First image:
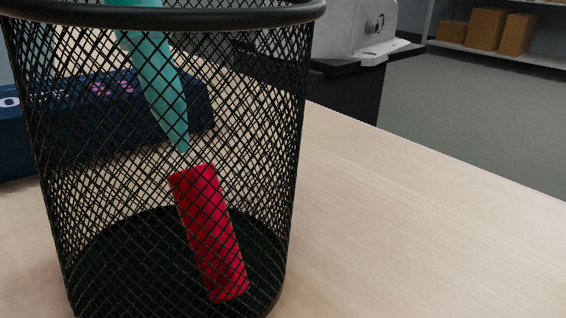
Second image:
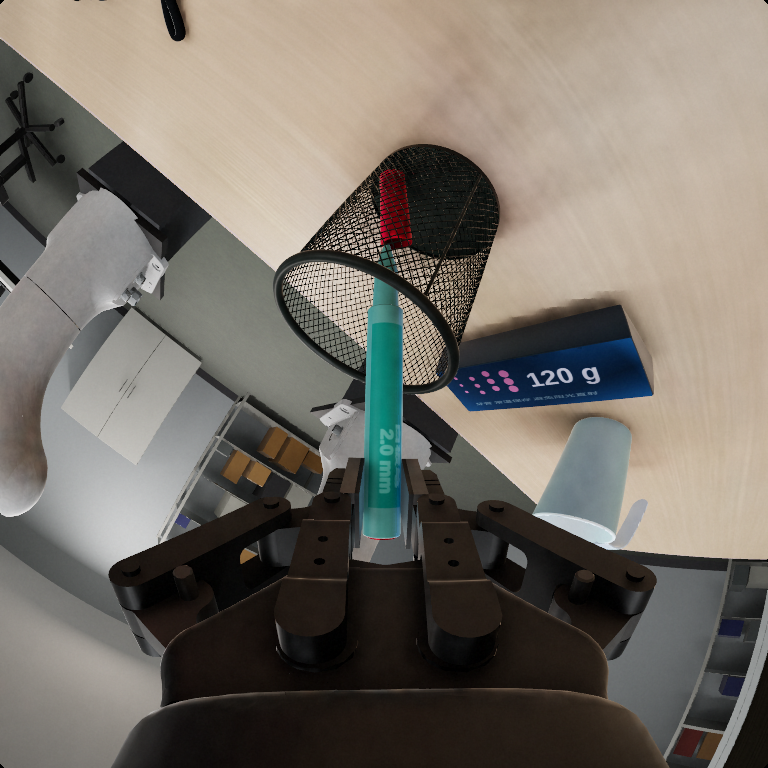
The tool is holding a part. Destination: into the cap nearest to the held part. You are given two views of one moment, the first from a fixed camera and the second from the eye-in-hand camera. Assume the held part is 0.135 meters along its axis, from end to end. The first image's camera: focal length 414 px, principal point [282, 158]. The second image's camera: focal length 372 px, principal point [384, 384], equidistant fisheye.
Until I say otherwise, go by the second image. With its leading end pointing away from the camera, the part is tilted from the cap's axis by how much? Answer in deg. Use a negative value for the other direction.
8.5
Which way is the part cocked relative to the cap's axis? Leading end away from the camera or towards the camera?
away
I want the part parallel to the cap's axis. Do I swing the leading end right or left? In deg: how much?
3.2 degrees left
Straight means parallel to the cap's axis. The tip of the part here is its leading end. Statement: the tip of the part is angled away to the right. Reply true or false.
true
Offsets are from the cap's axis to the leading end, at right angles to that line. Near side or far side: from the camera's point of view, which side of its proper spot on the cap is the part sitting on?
Near side
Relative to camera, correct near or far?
Far
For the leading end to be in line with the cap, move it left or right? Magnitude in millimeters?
4.9 mm right
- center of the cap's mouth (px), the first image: [189, 170]
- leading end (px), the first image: [184, 152]
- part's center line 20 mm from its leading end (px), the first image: [163, 90]
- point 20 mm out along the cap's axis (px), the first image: [171, 114]
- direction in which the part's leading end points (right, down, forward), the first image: [0.30, 0.95, 0.11]
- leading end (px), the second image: [386, 245]
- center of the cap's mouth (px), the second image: [396, 243]
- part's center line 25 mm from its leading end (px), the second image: [385, 290]
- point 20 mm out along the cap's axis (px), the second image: [398, 279]
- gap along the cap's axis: 4.8 mm
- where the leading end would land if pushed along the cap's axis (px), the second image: [386, 236]
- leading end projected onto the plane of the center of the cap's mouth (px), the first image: [189, 166]
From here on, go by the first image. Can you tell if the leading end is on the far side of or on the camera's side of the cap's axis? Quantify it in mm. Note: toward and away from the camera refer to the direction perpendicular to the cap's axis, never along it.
10.9 mm to the camera's side
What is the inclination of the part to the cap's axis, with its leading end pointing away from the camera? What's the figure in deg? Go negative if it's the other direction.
9.0
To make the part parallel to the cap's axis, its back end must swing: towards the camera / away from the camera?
away
